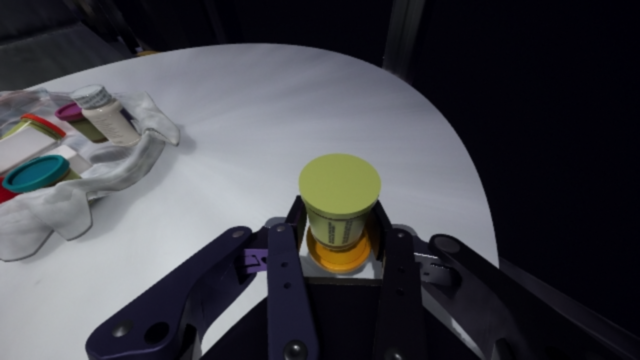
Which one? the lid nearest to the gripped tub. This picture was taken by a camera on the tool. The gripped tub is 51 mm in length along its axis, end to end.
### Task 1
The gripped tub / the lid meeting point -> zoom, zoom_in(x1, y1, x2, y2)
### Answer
zoom_in(260, 170, 390, 300)
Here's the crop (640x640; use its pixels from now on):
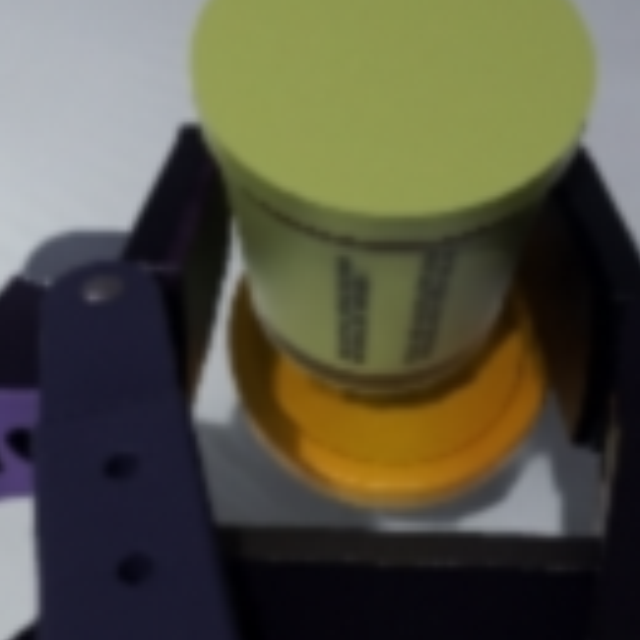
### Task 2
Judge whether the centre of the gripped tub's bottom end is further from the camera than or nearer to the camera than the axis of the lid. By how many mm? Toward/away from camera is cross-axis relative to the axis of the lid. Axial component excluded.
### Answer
further, 3 mm
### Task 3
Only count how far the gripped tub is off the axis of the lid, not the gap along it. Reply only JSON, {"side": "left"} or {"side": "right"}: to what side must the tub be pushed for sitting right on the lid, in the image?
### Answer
{"side": "right"}
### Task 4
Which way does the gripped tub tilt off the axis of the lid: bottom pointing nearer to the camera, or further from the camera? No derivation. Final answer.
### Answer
nearer
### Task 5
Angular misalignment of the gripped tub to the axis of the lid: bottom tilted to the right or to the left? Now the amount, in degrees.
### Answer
left, 0.9 deg
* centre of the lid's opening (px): [388, 323]
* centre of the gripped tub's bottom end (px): [374, 278]
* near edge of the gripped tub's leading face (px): [369, 397]
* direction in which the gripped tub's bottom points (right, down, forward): [0.03, 0.68, 0.73]
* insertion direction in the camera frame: [0.05, 0.66, 0.75]
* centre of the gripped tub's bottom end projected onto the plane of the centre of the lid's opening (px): [373, 303]
